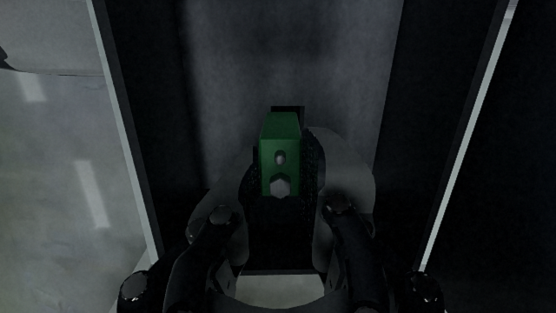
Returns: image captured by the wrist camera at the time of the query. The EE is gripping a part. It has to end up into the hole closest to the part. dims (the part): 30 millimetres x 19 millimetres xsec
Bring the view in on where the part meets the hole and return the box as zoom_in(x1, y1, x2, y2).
zoom_in(230, 70, 350, 190)
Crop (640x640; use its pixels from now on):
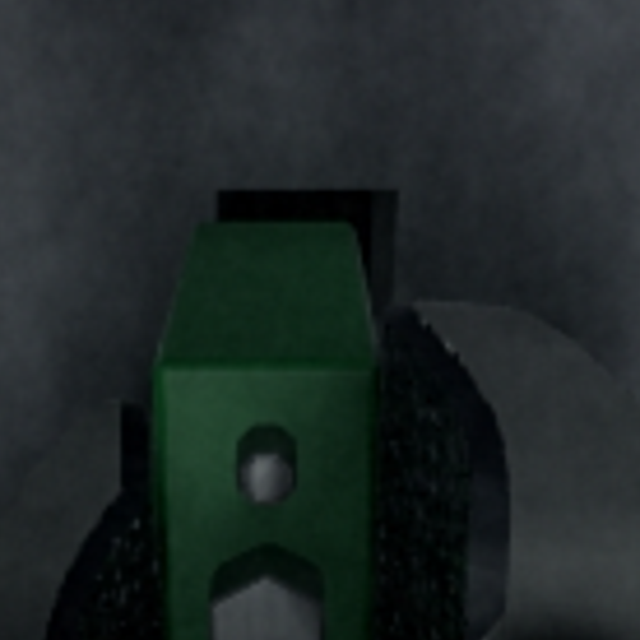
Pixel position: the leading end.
x=274, y=342
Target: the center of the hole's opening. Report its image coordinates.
x=303, y=321
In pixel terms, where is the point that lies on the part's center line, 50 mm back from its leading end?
x=267, y=526
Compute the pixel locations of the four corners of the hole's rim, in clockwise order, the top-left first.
x=214, y=187, x=399, y=187, x=385, y=443, x=215, y=444
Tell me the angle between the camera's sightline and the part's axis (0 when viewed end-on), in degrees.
18°
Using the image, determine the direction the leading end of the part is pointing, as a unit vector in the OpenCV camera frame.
[0.02, -0.40, 0.92]
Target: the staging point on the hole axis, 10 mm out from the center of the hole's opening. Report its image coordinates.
x=309, y=350
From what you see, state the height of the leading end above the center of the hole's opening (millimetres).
1 mm
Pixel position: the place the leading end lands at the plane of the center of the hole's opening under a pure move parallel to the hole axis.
x=273, y=339
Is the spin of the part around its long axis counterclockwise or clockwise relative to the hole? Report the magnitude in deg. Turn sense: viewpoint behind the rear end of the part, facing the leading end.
counterclockwise, 1°
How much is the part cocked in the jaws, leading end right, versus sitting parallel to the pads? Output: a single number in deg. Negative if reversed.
0
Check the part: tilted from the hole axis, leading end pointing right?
yes
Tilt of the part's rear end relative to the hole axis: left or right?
left
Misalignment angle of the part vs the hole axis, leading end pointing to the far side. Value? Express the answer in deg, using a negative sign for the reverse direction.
2
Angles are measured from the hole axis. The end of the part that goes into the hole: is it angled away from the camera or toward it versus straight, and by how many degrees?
Away from the camera, 2°
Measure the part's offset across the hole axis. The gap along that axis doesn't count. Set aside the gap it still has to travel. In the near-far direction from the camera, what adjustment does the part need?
Move it nearer the camera.
